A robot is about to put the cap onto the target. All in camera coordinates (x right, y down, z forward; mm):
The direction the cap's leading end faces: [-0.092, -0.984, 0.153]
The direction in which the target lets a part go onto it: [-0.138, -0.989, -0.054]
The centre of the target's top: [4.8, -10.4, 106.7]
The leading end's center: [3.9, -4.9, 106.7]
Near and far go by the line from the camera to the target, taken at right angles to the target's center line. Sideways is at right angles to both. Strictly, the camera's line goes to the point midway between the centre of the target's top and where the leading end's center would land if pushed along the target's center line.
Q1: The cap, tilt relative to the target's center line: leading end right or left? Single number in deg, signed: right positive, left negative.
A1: 2

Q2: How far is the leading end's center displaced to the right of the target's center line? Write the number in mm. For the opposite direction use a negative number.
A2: -1.7

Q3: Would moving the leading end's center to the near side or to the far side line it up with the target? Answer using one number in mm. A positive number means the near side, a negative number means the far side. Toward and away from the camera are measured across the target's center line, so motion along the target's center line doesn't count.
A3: -0.4

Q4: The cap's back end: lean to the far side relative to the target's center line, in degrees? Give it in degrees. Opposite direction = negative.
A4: -12
